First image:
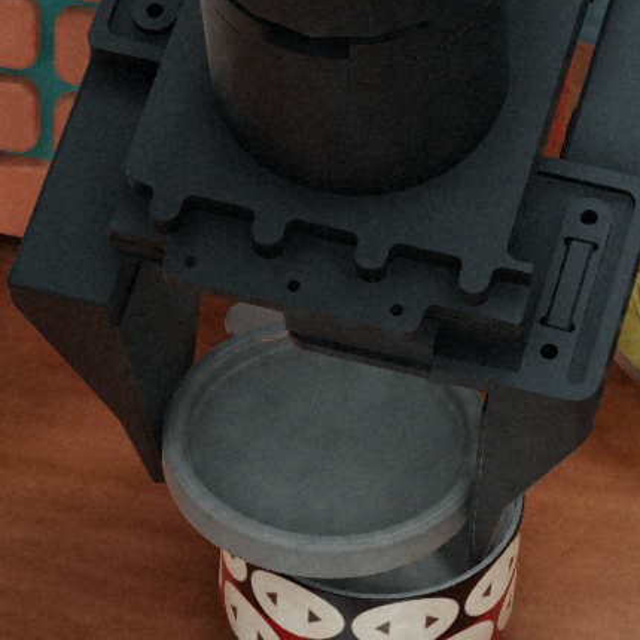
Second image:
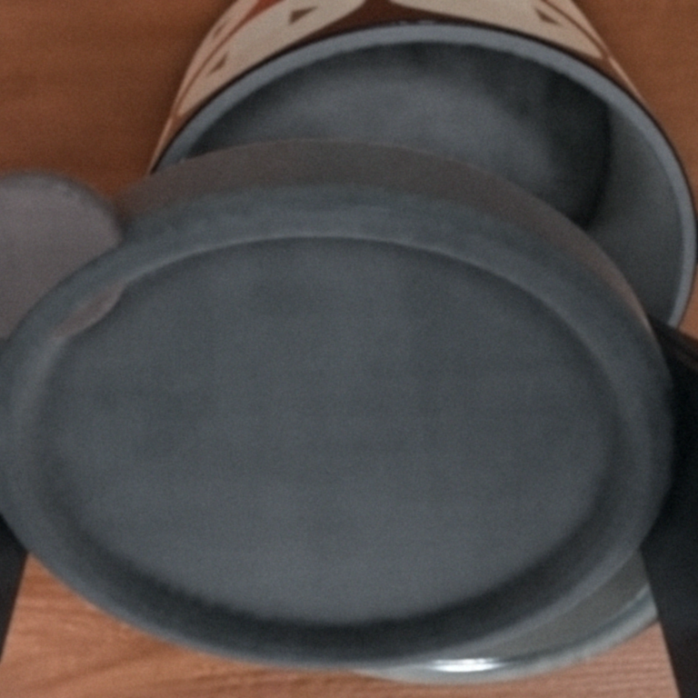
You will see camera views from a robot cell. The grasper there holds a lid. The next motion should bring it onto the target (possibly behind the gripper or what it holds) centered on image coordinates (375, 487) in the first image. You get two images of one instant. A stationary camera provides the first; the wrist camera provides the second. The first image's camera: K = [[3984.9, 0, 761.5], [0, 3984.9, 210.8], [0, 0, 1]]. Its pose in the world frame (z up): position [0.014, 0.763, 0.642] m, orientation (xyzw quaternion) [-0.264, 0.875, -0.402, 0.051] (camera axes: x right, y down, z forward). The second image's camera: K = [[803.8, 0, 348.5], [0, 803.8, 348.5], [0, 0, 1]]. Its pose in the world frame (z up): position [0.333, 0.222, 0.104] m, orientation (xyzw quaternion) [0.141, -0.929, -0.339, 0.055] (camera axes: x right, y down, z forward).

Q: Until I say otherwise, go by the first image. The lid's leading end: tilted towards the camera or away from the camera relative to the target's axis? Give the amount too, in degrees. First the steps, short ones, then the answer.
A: Leading end at (326, 459)
10 mm back along its center line: (328, 425)
If it were straight, that would be at (329, 425)
The difference has a component of 0.3 px away from the camera
At about 3.53 px/mm, that's 0.3 / 3.53 = 0.1 mm
Its rear end leans asin(0.1 / 10) = 1° that way, so its leading end points towards the camera
=> towards, 1 degree
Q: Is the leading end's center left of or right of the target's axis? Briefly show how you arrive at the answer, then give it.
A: Leading end at (326, 459), target at (375, 487)
Gap along the axis ≈ 12.1 mm
Pushed straight on, it lands at (323, 499)
Its miss has a component of 50.2 px left
Scale that way ≈ 4.83 px/mm
Offset = 50.2 / 4.83 = 10.4 mm
=> left
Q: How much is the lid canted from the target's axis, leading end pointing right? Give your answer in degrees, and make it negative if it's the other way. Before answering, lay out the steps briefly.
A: Leading end at (326, 459)
10 mm back along its center line: (328, 425)
If it were straight, that would be at (329, 425)
The difference has a component of 0.7 px left
At about 4.93 px/mm, that's 0.7 / 4.93 = 0.1 mm
Its rear end leans asin(0.1 / 10) = 1° that way, so its leading end points right
=> +1
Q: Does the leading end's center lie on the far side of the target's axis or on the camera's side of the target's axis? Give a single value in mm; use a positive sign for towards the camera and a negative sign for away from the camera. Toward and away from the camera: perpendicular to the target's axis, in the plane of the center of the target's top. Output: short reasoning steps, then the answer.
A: The first image: leading end at (326, 459), target at (375, 487)
The second image: leading end at (329, 430), target at (409, 308)
Let g be the gap along the axis, d the offset away from the first image's camera, and s the offset to the right in the first image
s ≈ -10.4 mm
In the first image it looks 4.8 mm out along the axis: 0.68 g + 0.73 d + 0.01 s = 4.8
In the second image it looks 11.9 mm out along the axis: 0.61 g - 0.79 d - 0.09 s = 11.9
Solving: g = 12.1 mm, d = -4.5 mm
=> +4.5
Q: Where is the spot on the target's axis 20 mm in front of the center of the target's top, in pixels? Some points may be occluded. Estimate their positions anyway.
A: (380, 420)
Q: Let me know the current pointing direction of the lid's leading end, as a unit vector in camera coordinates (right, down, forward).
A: [-0.11, 0.74, 0.67]
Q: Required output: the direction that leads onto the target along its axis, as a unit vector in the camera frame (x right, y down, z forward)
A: [-0.12, 0.73, 0.67]
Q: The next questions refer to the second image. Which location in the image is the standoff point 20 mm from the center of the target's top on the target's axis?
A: (423, 438)
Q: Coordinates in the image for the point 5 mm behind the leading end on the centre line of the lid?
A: (328, 465)
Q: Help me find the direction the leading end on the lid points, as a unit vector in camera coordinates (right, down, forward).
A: [0.01, -0.64, 0.77]
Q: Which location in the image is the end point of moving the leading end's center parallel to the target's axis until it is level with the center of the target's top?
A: (330, 355)
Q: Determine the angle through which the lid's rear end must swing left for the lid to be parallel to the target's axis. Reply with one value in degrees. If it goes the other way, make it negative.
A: -1
